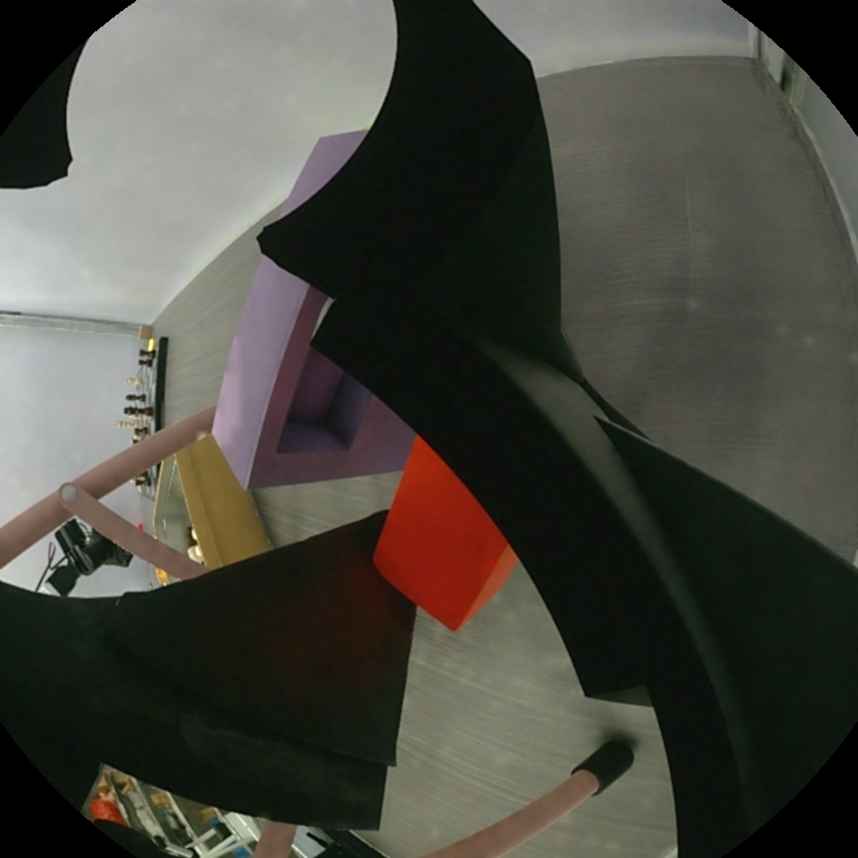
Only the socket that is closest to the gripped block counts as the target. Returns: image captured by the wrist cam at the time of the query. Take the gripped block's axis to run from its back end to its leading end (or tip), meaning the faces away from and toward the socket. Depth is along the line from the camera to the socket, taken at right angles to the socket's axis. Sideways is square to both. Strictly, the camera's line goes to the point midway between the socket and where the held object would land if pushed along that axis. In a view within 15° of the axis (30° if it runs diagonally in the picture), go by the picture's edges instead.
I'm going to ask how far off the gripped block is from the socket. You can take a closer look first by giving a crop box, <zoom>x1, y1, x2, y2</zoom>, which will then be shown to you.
<zoom>120, 230, 560, 670</zoom>
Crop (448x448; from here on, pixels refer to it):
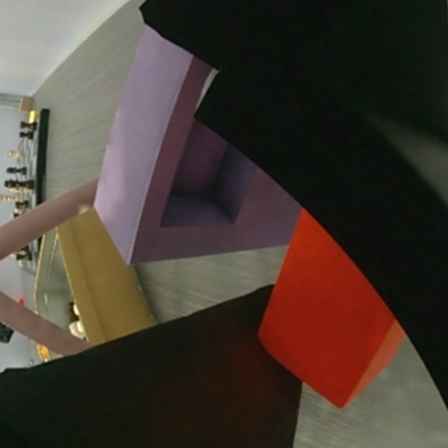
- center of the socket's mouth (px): (231, 139)
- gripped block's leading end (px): (318, 244)
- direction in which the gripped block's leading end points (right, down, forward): [-0.76, -0.43, 0.49]
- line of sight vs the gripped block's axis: 64 deg
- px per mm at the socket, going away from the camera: 2.9
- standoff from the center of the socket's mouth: 29.9 mm
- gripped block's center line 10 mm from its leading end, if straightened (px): (350, 269)
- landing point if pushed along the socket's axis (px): (242, 181)
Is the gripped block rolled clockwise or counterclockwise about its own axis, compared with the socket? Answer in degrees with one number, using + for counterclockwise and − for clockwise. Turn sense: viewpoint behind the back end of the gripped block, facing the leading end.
1
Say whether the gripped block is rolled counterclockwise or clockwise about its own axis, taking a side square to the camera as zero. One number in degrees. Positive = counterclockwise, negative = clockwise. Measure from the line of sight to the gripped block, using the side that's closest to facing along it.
24
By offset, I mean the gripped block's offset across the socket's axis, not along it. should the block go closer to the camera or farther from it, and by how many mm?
closer to the camera, 12.9 mm
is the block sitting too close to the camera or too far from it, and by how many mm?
too far from the camera, 12.9 mm
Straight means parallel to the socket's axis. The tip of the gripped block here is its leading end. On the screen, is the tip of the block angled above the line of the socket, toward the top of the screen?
No
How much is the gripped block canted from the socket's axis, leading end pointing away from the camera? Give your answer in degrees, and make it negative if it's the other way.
0
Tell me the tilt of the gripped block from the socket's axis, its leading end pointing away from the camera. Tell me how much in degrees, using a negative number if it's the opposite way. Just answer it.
0
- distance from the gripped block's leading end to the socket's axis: 14.5 mm
